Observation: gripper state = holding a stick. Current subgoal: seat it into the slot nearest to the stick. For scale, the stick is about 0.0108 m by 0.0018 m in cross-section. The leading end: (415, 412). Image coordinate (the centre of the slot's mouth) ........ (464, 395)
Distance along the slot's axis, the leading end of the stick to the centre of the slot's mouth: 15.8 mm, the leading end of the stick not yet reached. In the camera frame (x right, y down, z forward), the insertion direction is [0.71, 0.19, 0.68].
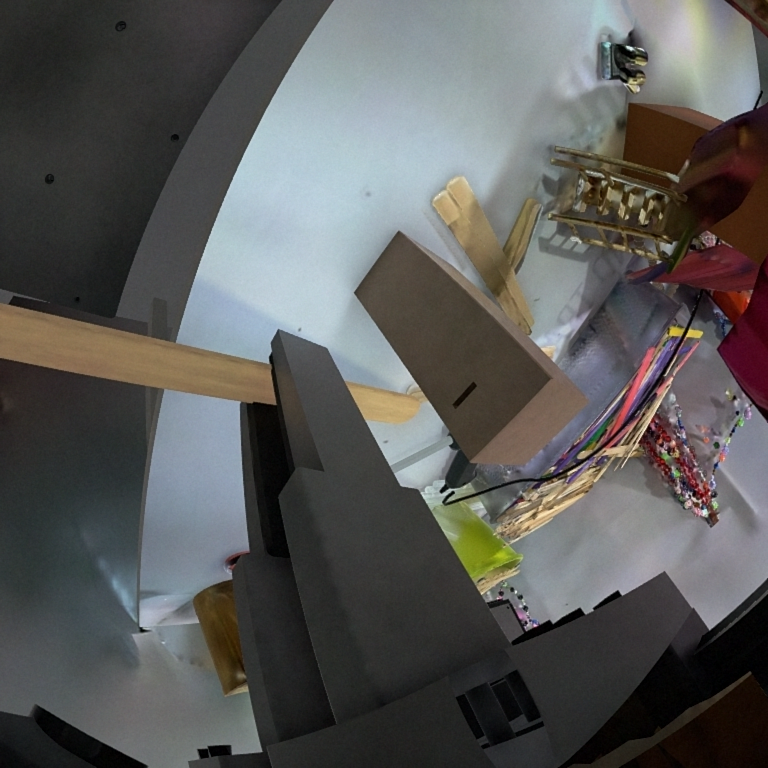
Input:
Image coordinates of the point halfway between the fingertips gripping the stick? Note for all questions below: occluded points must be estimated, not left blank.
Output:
(282, 379)

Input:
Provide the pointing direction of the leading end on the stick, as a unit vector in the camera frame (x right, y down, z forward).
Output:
[0.69, 0.16, 0.70]

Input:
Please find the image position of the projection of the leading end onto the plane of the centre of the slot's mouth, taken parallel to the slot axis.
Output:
(444, 418)

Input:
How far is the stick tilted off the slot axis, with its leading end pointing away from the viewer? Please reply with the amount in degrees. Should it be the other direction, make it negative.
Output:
2

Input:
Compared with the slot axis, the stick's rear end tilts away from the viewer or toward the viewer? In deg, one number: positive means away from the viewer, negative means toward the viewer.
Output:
-2

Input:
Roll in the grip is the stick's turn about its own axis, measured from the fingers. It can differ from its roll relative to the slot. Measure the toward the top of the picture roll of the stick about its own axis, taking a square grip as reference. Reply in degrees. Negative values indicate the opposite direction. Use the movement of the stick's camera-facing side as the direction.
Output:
-3

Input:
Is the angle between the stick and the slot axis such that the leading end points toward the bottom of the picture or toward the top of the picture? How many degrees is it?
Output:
up, 1°

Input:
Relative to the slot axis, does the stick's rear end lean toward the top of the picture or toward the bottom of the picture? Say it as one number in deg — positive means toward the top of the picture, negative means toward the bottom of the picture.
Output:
-1

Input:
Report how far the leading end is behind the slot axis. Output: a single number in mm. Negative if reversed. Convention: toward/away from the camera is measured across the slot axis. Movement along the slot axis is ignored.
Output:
5.9

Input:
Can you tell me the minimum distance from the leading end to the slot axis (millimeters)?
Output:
11.0 mm
